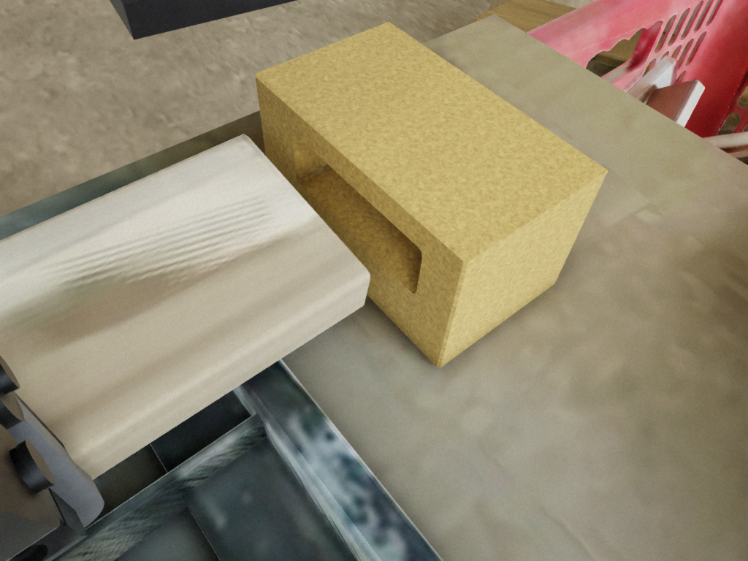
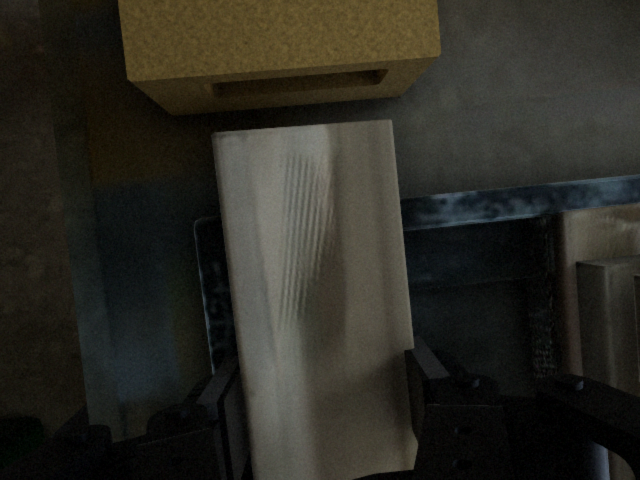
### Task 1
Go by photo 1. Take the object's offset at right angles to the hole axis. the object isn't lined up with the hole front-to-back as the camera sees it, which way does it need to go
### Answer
back, away from the camera
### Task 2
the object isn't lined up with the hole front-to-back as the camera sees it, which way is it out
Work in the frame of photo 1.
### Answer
forward, toward the camera
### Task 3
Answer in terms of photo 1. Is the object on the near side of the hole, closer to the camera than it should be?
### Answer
Yes
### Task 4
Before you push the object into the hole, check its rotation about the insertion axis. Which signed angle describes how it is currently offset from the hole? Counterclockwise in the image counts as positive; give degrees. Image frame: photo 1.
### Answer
-7°
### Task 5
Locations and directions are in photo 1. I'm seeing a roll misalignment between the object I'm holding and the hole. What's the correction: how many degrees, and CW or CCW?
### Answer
7° CCW
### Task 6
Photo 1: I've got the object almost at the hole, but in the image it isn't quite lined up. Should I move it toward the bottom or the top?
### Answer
bottom
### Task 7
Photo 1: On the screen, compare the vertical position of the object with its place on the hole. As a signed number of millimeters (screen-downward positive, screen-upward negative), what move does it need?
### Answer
+4.0 mm
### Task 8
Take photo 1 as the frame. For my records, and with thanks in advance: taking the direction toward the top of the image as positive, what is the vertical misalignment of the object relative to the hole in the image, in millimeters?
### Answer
+4.0 mm
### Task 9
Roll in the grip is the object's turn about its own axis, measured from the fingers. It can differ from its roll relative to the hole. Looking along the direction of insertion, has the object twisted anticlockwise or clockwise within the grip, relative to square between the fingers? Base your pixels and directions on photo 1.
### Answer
clockwise
